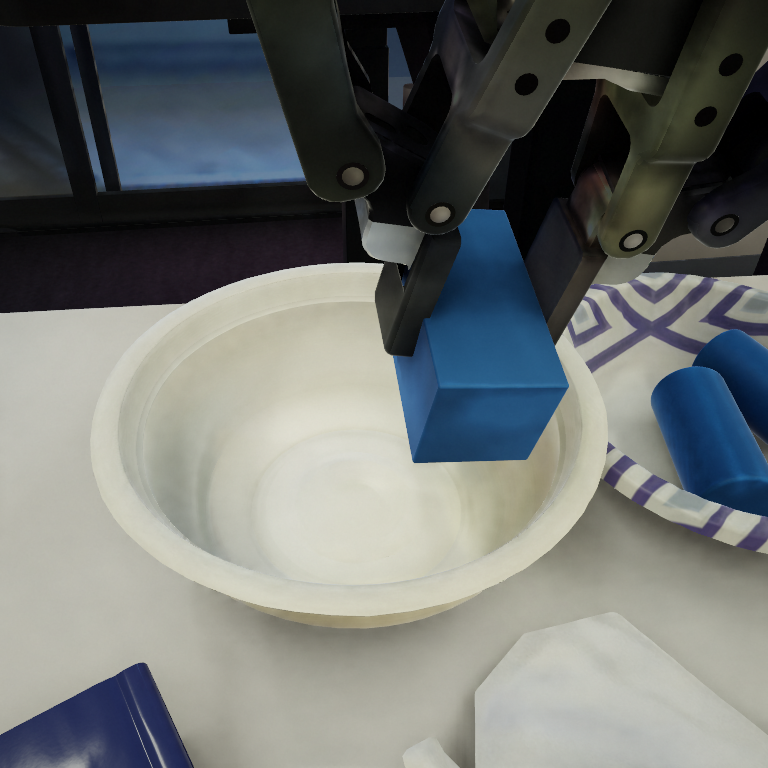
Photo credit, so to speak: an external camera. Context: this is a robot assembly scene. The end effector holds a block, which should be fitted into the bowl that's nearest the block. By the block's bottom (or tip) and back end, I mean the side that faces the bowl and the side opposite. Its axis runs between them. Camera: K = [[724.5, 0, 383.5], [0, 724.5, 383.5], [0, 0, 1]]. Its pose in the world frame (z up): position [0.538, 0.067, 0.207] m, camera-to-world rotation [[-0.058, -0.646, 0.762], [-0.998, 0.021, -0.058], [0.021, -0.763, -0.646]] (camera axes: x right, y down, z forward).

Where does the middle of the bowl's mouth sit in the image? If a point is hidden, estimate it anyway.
[352, 392]
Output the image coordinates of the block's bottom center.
[447, 367]
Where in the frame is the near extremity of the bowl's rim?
[330, 585]
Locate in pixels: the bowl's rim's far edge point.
[366, 273]
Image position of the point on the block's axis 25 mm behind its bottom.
[471, 301]
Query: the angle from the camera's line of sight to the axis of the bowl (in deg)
49°
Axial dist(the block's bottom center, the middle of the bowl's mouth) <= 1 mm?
No
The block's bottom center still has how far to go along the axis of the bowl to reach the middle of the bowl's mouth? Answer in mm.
25.5 mm
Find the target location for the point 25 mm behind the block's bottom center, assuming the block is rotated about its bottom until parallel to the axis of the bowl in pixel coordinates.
[455, 288]
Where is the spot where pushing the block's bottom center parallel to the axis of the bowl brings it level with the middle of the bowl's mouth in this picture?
[441, 436]
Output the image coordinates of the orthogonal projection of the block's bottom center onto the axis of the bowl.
[351, 325]
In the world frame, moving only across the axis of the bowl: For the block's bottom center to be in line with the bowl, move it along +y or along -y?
+y
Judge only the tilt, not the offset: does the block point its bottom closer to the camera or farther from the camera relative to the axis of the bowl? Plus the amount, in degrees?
Farther, 10°
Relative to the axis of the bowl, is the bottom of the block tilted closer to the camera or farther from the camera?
Farther
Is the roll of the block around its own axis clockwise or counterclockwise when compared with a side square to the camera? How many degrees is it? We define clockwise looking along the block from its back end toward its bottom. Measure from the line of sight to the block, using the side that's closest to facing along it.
Counterclockwise, 25°
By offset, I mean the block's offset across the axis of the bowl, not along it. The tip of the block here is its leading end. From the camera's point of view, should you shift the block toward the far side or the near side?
The far side
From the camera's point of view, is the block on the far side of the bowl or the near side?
The near side
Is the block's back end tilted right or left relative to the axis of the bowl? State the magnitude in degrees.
Right, 8°
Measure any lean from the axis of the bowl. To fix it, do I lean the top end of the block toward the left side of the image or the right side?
Left side
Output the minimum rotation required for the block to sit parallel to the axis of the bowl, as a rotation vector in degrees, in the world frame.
[-7, 11, 0]
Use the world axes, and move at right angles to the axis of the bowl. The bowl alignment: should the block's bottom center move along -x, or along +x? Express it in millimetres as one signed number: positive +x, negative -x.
20.4
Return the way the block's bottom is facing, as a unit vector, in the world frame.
[0.19, 0.12, -0.97]
